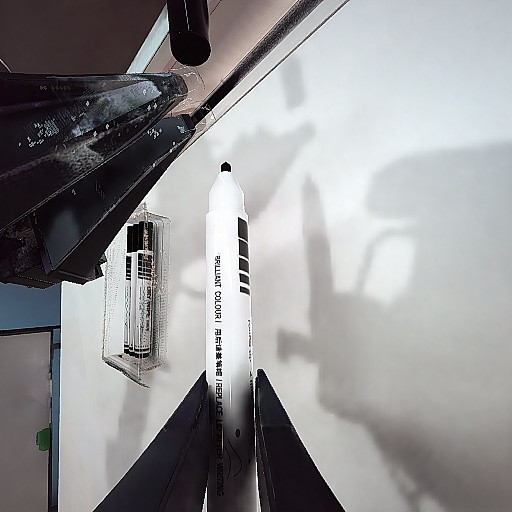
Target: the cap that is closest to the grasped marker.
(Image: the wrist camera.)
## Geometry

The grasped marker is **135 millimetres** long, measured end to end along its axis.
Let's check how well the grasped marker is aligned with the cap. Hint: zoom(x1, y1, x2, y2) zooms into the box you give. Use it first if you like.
zoom(100, 0, 350, 250)
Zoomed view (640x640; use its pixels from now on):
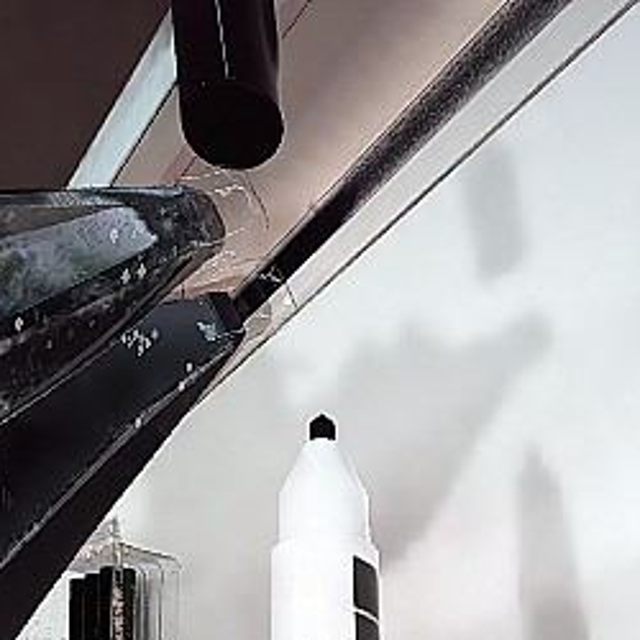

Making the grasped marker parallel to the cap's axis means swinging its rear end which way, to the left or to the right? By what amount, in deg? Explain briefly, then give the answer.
Leading end at (321, 413)
30 mm back along its center line: (325, 599)
If it were straight, that would be at (344, 598)
The difference has a component of 19.0 px to the left
At about 6.94 px/mm, that's 19.0 / 6.94 = 2.7 mm
Its rear end leans asin(2.7 / 30) = 5° that way, so its leading end points to the right
So: Right, 5 degrees

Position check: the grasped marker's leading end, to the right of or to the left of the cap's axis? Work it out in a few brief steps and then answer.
Leading end at (321, 413), cap at (233, 128)
Gap along the axis ≈ 41.2 mm
Pushed straight in, it lands at (294, 191)
Its miss has a component of 54.0 px to the right
Scale that way ≈ 6.39 px/mm
Offset = 54.0 / 6.39 = 8.5 mm
So: Right

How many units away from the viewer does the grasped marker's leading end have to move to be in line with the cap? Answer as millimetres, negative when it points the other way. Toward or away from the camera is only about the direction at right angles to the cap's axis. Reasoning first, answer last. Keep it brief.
Leading end at (321, 413), cap at (233, 128)
Gap along the axis ≈ 41.2 mm
Pushed straight in, it lands at (294, 191)
Its miss has a component of 66.1 px away from the viewer
Scale that way ≈ 5.53 px/mm
Offset = 66.1 / 5.53 = 12.0 mm
So: -12.0

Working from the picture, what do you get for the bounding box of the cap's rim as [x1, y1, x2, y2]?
[186, 84, 278, 167]

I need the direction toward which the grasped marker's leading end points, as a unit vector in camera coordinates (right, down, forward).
[-0.04, -0.97, 0.23]

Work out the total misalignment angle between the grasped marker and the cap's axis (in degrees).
5 degrees
